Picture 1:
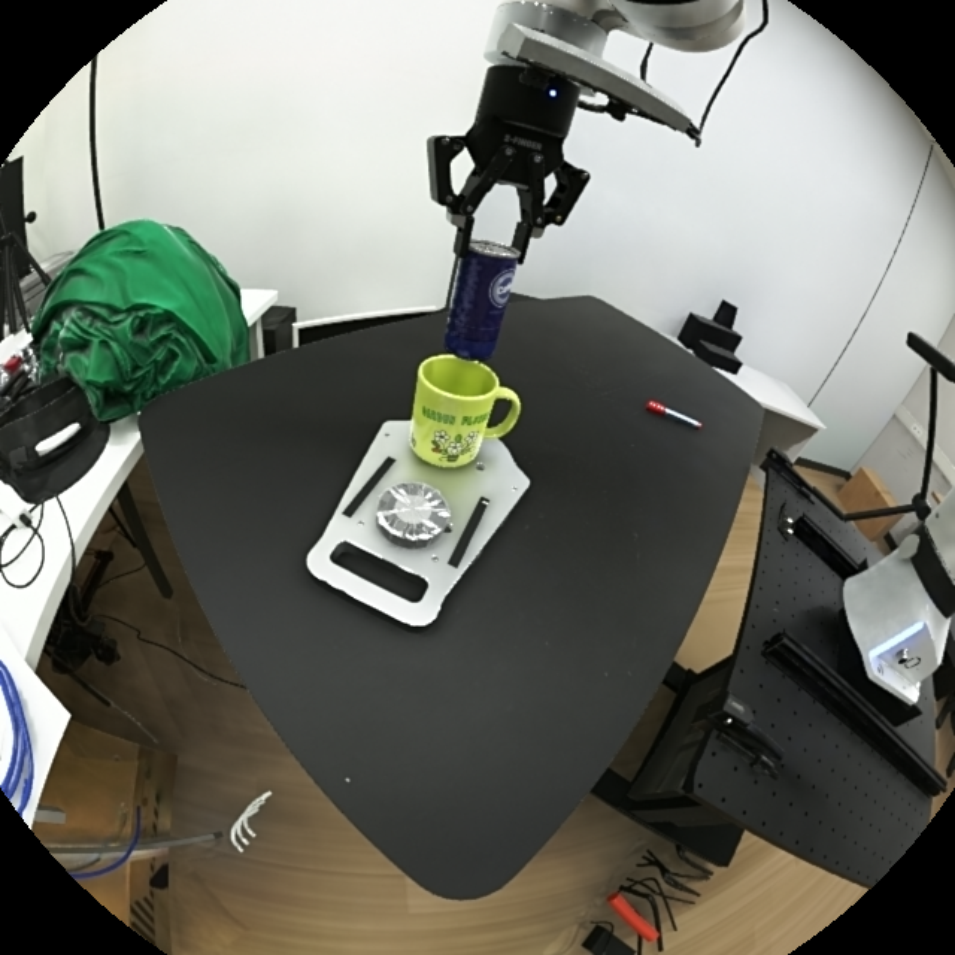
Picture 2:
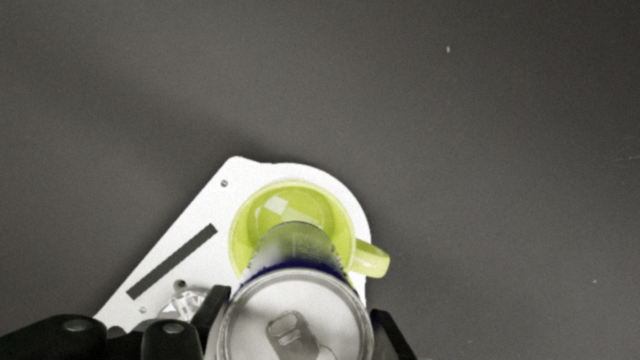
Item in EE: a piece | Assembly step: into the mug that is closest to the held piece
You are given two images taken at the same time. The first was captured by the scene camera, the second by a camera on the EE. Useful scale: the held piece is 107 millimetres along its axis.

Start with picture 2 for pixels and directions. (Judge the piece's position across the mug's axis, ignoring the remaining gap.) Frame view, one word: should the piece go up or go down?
up
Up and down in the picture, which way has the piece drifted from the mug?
Down
